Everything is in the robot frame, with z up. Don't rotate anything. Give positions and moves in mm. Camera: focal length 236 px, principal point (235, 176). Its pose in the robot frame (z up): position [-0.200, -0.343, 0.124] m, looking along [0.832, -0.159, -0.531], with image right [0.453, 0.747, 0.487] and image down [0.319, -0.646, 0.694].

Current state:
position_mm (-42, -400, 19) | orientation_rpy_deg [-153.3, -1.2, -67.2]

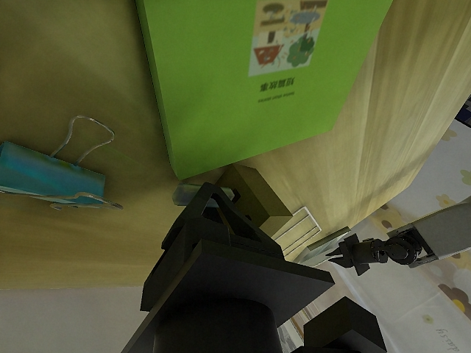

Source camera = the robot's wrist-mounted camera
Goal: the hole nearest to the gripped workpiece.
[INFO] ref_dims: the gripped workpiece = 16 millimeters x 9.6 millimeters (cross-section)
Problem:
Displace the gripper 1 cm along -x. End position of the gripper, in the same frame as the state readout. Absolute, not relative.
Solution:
(-52, -400, 19)
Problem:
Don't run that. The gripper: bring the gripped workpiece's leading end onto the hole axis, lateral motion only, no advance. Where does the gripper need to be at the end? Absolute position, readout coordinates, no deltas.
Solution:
(-42, -399, 20)
